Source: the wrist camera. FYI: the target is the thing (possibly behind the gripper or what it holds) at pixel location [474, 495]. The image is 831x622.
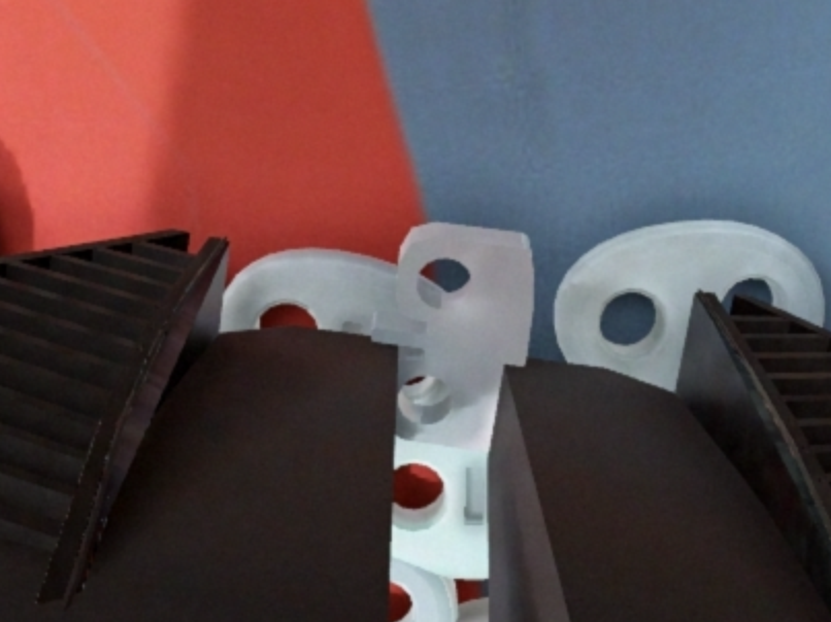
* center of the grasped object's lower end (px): (449, 327)
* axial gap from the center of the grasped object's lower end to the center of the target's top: 5 mm
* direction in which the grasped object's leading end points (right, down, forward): [0.01, -0.34, 0.94]
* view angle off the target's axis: 17°
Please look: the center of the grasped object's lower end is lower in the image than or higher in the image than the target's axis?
higher
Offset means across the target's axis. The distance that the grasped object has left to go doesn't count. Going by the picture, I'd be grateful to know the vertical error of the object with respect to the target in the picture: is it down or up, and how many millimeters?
Up, 15 mm
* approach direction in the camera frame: [-0.02, -0.09, 1.00]
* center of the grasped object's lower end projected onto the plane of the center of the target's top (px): (448, 317)
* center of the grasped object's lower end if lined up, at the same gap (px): (476, 511)
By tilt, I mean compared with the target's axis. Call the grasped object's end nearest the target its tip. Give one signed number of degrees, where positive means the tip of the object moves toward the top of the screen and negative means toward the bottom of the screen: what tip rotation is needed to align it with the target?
-15
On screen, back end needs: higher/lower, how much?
Higher, 15°
